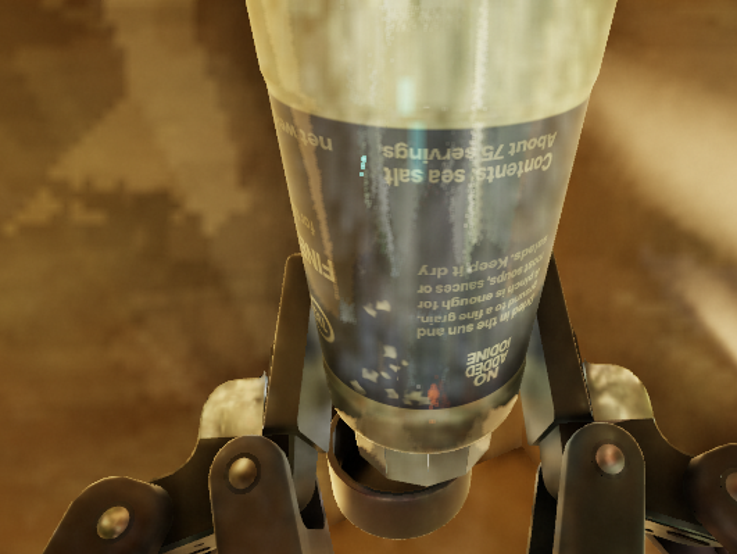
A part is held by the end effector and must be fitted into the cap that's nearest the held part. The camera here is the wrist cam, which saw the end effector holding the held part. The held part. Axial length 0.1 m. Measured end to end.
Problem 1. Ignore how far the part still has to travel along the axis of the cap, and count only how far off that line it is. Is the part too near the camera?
Yes
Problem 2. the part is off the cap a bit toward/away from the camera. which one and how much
toward, 4 mm
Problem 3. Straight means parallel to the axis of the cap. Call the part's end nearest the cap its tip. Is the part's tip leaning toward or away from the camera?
It's leaning away from the camera.
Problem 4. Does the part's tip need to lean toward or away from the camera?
It needs to lean toward the camera.
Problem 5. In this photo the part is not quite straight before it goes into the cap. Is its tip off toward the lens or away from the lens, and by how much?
Away from the lens, 8°
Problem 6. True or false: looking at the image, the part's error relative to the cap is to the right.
True
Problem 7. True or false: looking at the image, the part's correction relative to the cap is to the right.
False
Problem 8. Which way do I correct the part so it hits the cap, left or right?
left
